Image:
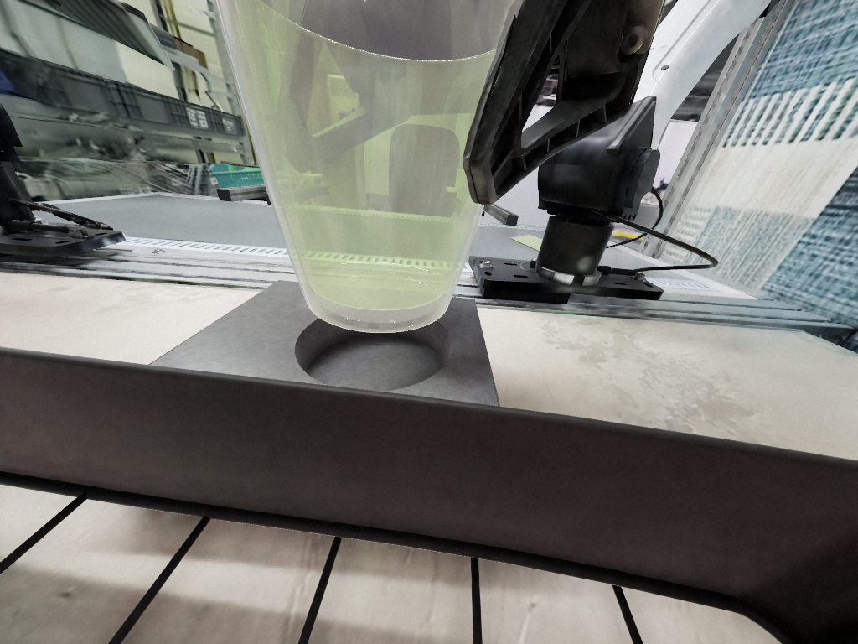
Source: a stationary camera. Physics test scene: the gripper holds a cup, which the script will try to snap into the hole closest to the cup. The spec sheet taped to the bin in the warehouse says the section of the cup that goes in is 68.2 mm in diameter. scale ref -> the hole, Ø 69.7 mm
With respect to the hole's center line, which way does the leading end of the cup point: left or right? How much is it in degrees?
1.3 degrees left

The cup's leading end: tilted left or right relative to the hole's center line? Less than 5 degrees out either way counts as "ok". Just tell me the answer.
ok

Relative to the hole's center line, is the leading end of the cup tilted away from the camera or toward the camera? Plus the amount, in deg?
0.0 degrees

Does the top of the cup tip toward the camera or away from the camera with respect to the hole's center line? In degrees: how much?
0.0 degrees

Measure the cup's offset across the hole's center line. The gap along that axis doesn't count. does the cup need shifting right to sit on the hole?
no

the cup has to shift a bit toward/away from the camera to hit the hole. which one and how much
toward, 5.2 mm

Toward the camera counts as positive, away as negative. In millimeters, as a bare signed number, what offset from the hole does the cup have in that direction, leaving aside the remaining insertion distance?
-5.2
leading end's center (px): [380, 298]
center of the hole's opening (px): [377, 337]
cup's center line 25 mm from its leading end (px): [381, 242]
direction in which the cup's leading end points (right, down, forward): [-0.11, 0.87, 0.49]
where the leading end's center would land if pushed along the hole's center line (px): [381, 331]
